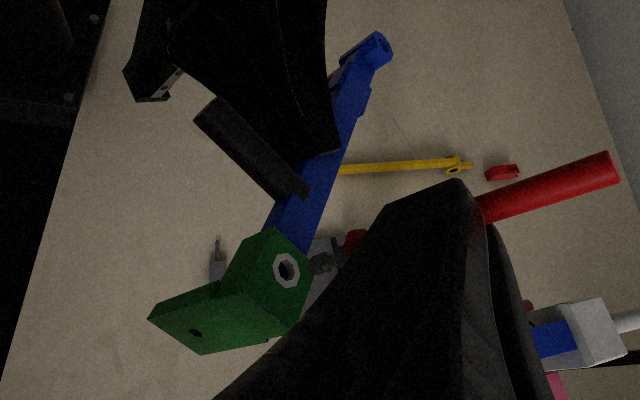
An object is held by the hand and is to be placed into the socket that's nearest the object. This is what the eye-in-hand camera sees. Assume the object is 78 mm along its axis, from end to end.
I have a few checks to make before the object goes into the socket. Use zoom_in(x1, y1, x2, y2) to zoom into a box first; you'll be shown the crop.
zoom_in(210, 220, 370, 380)
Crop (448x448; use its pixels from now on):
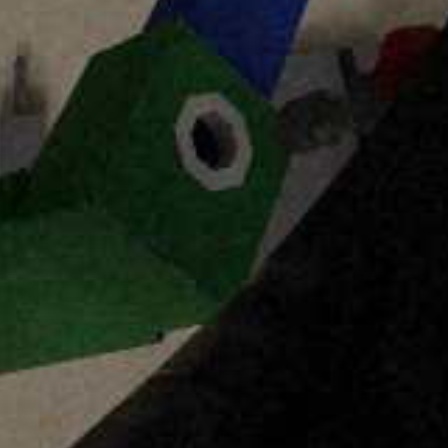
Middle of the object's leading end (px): (276, 135)
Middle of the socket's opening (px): (214, 141)
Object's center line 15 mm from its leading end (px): (385, 98)
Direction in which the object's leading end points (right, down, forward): [-0.72, 0.33, 0.61]
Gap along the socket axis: 13 mm
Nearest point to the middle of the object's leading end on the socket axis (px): (296, 113)
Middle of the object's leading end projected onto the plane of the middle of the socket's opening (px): (194, 162)
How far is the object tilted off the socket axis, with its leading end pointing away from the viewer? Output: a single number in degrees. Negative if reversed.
0
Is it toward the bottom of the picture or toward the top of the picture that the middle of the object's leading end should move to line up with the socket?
Up
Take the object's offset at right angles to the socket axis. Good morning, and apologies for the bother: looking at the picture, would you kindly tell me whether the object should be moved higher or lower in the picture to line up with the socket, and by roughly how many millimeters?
Higher, by 2 mm
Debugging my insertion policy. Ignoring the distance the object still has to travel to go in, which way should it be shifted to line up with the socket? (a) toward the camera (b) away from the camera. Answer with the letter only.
b
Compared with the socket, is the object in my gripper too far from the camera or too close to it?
It's too close to the camera.
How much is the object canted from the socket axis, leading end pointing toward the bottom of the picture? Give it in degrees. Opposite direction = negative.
0
